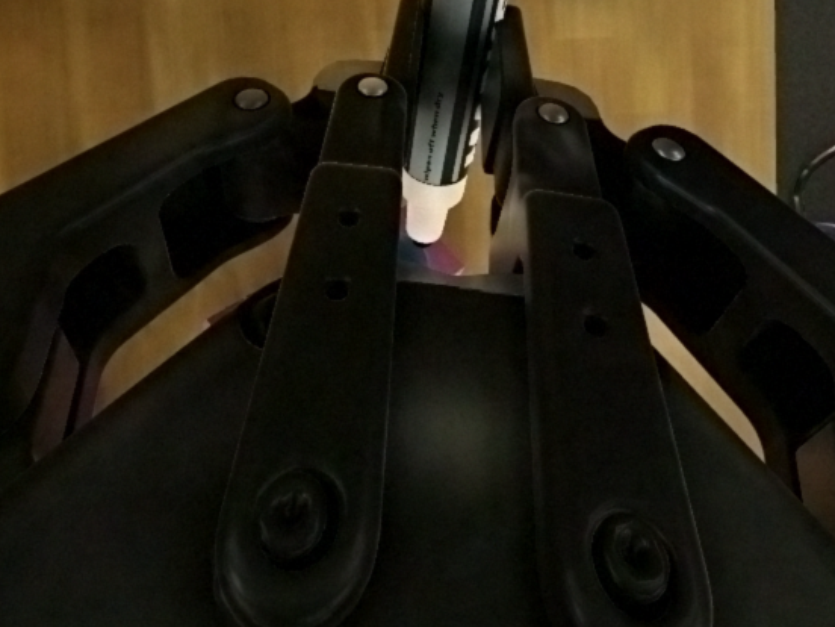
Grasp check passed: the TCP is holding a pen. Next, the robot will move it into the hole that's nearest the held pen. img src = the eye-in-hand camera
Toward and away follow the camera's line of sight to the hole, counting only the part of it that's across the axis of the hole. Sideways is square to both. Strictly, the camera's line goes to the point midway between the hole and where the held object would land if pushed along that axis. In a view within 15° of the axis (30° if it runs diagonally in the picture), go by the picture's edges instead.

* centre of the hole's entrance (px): (400, 257)
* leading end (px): (421, 243)
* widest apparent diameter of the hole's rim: 58 px
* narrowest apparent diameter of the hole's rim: 45 px
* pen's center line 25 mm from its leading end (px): (432, 179)
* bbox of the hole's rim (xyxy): [373, 233, 427, 283]
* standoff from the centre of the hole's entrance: 13.5 mm
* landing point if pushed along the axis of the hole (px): (406, 270)
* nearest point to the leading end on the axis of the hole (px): (415, 231)
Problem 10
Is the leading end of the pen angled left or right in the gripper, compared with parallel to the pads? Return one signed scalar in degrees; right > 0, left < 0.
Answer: 0
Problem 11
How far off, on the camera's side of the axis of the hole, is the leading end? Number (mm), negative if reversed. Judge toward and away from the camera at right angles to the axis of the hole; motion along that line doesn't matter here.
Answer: 2.9
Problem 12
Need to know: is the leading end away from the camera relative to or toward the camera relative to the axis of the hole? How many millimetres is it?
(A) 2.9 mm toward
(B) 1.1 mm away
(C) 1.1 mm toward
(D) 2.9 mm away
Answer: A
